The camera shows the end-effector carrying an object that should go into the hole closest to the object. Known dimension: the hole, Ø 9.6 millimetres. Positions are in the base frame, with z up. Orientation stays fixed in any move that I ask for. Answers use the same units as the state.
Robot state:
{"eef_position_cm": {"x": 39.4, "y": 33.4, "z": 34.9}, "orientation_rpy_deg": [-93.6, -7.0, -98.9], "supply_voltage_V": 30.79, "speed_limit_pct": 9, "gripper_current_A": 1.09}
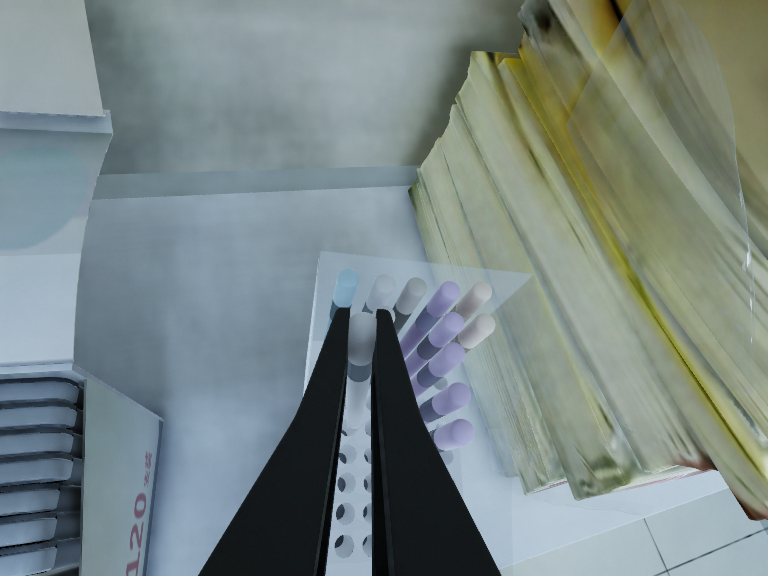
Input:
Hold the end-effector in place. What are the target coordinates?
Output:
{"x": 39.4, "y": 33.4, "z": 34.9}
